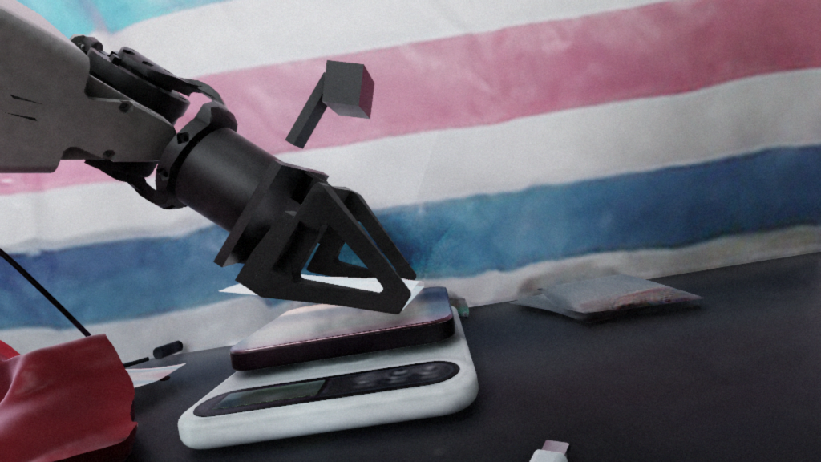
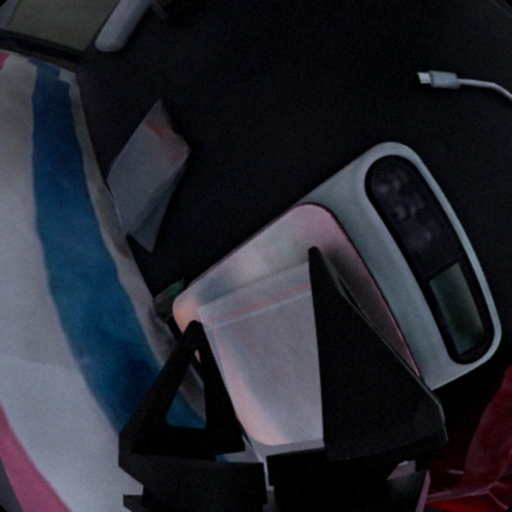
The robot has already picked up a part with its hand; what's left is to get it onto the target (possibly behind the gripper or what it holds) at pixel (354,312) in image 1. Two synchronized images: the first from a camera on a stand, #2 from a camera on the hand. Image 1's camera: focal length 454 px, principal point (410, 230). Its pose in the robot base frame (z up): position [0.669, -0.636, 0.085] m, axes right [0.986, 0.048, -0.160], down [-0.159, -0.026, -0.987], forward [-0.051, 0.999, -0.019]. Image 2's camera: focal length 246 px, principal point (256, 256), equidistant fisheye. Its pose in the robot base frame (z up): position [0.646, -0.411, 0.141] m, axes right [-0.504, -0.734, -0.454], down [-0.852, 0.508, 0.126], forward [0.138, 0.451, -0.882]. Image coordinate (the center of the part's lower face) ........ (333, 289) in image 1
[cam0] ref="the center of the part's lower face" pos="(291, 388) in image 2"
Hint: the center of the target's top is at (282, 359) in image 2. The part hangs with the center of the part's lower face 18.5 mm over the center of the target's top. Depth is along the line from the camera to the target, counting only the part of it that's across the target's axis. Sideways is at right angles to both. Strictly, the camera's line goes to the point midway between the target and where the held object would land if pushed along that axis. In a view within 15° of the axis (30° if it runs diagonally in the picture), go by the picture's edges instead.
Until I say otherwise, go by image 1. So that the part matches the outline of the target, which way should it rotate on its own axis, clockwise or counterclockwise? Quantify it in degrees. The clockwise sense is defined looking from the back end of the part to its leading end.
Counterclockwise, 1°
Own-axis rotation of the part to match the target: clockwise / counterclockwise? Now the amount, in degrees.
Counterclockwise, 1°
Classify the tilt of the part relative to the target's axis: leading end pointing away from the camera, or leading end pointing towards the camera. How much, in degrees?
Away, 5°
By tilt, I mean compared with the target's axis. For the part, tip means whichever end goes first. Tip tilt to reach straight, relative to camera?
5° toward the camera.
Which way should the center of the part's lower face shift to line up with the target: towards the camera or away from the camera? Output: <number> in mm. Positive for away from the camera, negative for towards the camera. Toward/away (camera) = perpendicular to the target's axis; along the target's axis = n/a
5.7
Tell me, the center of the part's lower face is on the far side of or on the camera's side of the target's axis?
Camera's side
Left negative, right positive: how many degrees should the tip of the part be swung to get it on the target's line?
13°
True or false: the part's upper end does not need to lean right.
true
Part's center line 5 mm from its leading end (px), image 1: (334, 281)
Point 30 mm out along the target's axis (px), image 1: (347, 268)
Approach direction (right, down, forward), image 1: [0.16, 0.99, 0.02]
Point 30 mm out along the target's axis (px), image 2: (257, 389)
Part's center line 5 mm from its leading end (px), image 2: (286, 391)
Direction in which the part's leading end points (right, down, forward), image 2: [0.54, 0.10, 0.83]
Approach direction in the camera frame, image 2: [0.45, -0.13, 0.88]
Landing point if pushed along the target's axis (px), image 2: (303, 368)
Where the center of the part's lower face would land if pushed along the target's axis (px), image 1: (338, 317)
